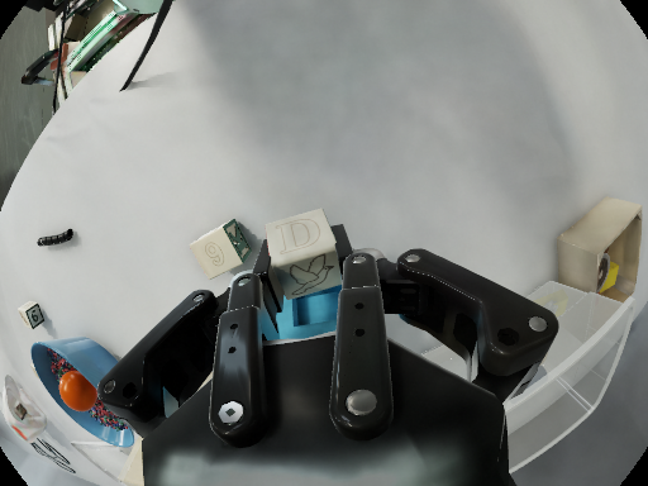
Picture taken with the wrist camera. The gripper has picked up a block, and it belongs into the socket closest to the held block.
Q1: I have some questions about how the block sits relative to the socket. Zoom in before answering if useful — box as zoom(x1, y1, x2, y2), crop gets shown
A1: zoom(230, 220, 400, 390)
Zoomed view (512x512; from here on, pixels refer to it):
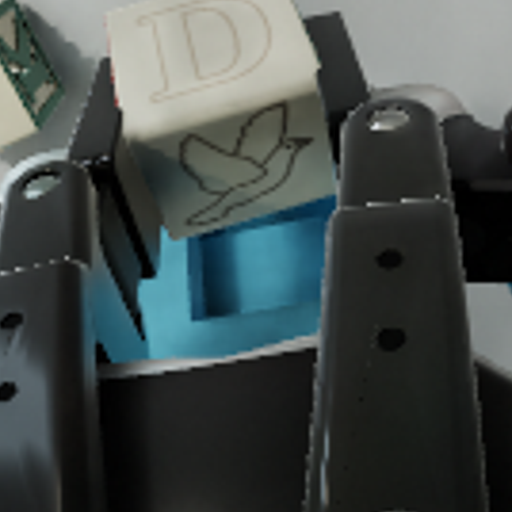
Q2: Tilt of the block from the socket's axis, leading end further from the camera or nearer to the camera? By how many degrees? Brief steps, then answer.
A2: Leading end at [240, 156]
20 mm back along its center line: [218, 82]
If it were straight, that would be at [215, 74]
The difference has a component of 8.7 px nearer to the camera
At about 3.86 px/mm, that's 8.7 / 3.86 = 2.3 mm
Its rear end leans asin(2.3 / 20) = 7° that way, so its leading end points further from the camera
Answer: Further, 7 deg
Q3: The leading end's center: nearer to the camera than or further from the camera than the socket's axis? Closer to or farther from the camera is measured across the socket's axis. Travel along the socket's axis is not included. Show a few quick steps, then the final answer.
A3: Leading end at [240, 156], socket at [264, 243]
Gap along the axis ≈ 22.4 mm
Pushed straight in, it lands at [263, 230]
Its miss has a component of 12.7 px further from the camera
Scale that way ≈ 3.87 px/mm
Offset = 12.7 / 3.87 = 3.3 mm
Answer: Further
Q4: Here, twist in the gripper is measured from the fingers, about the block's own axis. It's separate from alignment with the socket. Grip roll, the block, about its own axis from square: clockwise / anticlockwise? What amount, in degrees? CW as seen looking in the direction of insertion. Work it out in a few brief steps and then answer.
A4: Across its leading end, its midline runs from [159, 179] to [320, 132]
Square in the fingers, that would run from [158, 170] to [323, 140]
So it's rolled about 8° anticlockwise
Answer: Anticlockwise, 8 deg
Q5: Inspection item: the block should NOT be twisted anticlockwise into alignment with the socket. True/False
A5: True
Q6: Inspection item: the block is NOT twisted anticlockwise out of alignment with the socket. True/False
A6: False
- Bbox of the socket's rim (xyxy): [184, 171, 357, 322]
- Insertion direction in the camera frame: [0.17, 0.75, 0.64]
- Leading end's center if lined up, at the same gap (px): [241, 169]
